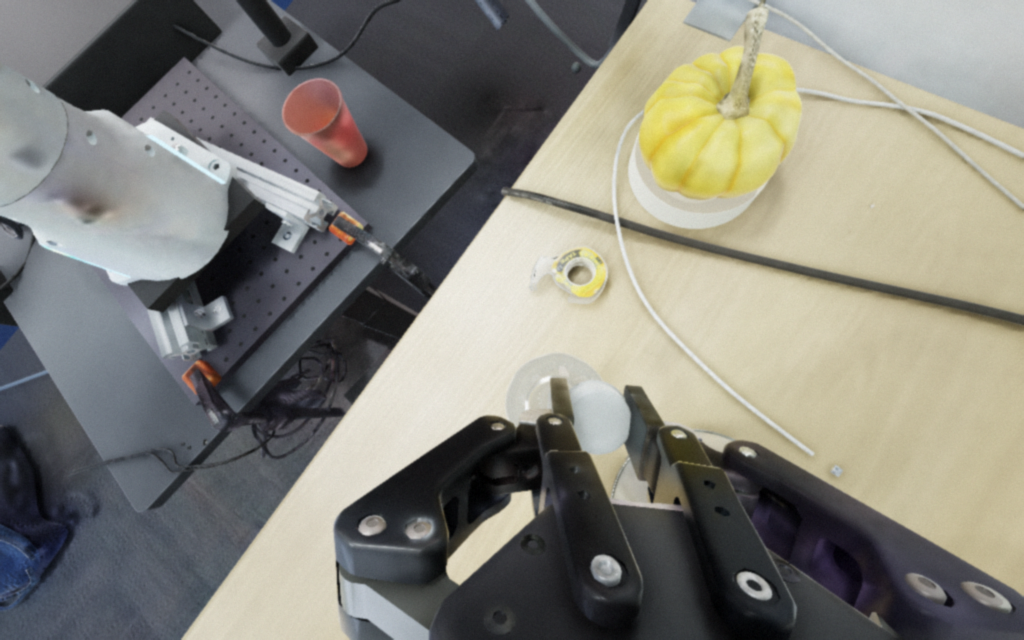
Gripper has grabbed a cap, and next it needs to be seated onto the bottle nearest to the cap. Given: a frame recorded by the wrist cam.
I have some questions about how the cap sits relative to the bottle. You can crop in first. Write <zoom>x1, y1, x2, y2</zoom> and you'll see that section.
<zoom>500, 320, 700, 520</zoom>
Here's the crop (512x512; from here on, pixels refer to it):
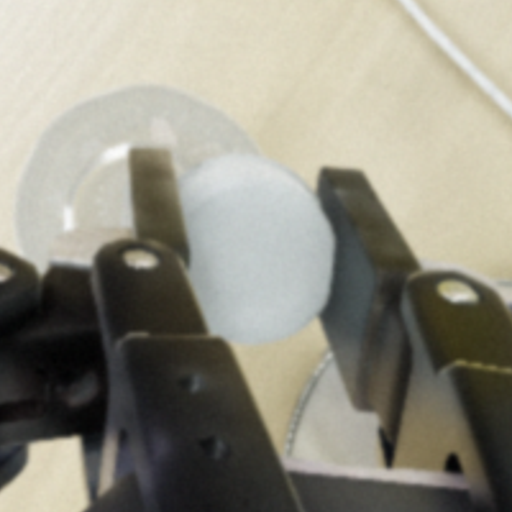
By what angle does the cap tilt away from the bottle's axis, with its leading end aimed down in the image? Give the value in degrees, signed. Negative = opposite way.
-14
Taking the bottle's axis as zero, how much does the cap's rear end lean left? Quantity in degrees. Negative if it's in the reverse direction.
-4
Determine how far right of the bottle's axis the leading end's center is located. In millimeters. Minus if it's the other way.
17
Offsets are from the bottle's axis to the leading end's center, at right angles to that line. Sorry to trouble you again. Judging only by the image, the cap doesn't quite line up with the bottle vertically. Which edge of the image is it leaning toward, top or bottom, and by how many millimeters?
Bottom, 2 mm
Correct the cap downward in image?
No
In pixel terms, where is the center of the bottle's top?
[139, 221]
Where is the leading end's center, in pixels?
[239, 239]
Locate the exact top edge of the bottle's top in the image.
[138, 154]
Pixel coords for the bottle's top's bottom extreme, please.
[141, 289]
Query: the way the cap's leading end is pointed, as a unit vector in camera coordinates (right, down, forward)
[0.06, -0.05, 1.00]
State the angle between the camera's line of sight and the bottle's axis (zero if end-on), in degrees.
2 degrees
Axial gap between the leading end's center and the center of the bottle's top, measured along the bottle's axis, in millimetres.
Unclear from nearly end-on: roughly 18 to 39 mm. A look from the side would settle it.
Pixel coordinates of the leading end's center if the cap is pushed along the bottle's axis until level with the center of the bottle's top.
[231, 234]
